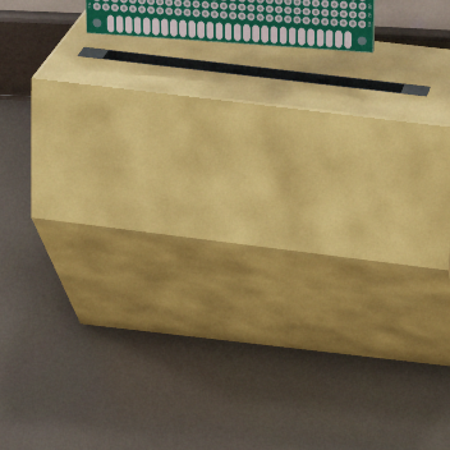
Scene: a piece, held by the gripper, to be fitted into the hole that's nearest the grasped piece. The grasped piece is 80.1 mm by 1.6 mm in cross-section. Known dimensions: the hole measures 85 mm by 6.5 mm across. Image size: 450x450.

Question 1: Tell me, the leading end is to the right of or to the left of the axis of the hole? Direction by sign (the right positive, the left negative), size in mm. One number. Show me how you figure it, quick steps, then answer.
Leading end at (228, 42), hole at (252, 71)
Gap along the axis ≈ 13.5 mm
Pushed straight in, it lands at (227, 88)
Its miss has a component of 24.6 px to the left
Scale that way ≈ 3.61 px/mm
Offset = 24.6 / 3.61 = 6.8 mm
=> -6.8
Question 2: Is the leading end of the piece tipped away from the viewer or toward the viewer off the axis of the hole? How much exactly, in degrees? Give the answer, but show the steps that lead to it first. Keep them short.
Leading end at (228, 42)
10 mm back along its center line: (228, 7)
If it were straight, that would be at (230, 7)
The difference has a component of 0.4 px away from the viewer
At about 1.3 px/mm, that's 0.4 / 1.3 = 0.3 mm
Its back end leans asin(0.3 / 10) = 2° that way, so its leading end points toward the viewer
=> Toward, 2°
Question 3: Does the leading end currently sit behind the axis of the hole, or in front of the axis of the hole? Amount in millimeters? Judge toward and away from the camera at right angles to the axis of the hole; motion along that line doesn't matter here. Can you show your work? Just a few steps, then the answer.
Leading end at (228, 42), hole at (252, 71)
Gap along the axis ≈ 13.5 mm
Pushed straight in, it lands at (227, 88)
Its miss has a component of 17.8 px toward the viewer
Scale that way ≈ 1.36 px/mm
Offset = 17.8 / 1.36 = 13.1 mm
=> In front, 13.1 mm
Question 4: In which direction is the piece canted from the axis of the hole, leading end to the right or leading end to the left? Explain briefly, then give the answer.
Leading end at (228, 42)
10 mm back along its center line: (228, 7)
If it were straight, that would be at (230, 7)
The difference has a component of 1.4 px to the left
At about 3.69 px/mm, that's 1.4 / 3.69 = 0.4 mm
Its back end leans asin(0.4 / 10) = 2° that way, so its leading end points to the right
=> Right
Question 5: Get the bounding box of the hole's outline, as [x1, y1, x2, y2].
[102, 50, 404, 92]
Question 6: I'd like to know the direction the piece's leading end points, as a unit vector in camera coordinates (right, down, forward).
[0.00, 0.91, 0.40]
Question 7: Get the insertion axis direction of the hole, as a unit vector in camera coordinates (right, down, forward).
[-0.04, 0.90, 0.44]
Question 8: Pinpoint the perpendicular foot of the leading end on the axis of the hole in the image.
(254, 26)
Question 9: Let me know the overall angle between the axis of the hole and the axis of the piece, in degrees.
3°
